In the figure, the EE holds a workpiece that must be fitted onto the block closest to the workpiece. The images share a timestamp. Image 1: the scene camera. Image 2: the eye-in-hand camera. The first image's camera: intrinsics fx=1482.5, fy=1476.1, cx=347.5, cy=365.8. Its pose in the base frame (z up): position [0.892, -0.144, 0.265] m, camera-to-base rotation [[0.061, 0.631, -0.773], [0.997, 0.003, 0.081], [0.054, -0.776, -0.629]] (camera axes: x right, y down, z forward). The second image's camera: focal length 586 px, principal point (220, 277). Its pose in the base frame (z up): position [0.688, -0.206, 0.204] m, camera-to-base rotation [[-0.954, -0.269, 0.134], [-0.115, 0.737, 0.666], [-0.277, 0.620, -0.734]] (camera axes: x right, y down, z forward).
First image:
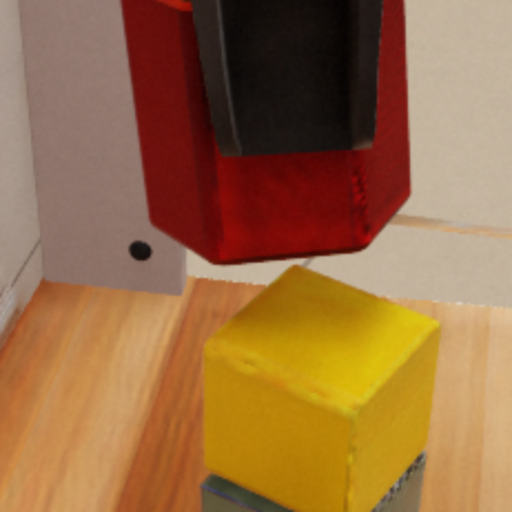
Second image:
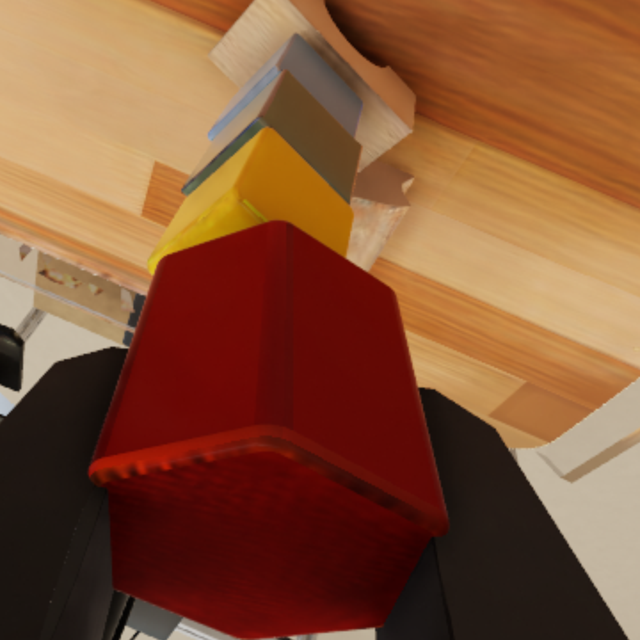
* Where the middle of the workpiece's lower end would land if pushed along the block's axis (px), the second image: (286, 265)
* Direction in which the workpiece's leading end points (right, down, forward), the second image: [0.10, -0.58, 0.81]
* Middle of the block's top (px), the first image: (324, 328)
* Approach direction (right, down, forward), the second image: [0.28, -0.62, 0.73]
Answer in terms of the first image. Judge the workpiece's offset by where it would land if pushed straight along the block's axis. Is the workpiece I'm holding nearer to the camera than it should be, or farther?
It's farther than it should be.
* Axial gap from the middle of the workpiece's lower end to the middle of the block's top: 16.5 mm
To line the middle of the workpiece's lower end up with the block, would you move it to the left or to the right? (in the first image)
Right
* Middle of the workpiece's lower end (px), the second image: (267, 324)
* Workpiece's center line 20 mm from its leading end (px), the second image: (261, 416)
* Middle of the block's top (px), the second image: (237, 280)
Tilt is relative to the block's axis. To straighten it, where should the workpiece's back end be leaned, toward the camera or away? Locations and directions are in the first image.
It should be leaned toward the camera.
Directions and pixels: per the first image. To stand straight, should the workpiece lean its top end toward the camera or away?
toward
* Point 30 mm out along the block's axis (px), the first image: (333, 170)
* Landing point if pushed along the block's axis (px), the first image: (278, 296)
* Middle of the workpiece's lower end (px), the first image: (281, 213)
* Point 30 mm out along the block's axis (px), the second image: (189, 396)
